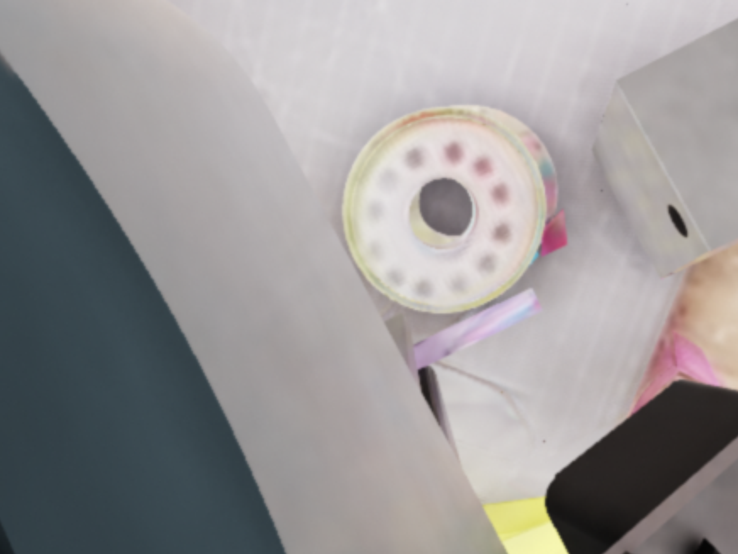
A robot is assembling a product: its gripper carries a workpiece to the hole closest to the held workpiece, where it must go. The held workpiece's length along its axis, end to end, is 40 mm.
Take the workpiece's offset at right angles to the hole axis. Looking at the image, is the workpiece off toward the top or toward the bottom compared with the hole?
It's off toward the bottom of the image.
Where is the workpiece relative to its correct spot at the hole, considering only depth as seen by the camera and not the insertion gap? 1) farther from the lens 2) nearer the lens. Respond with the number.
2
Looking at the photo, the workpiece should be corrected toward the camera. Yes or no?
No
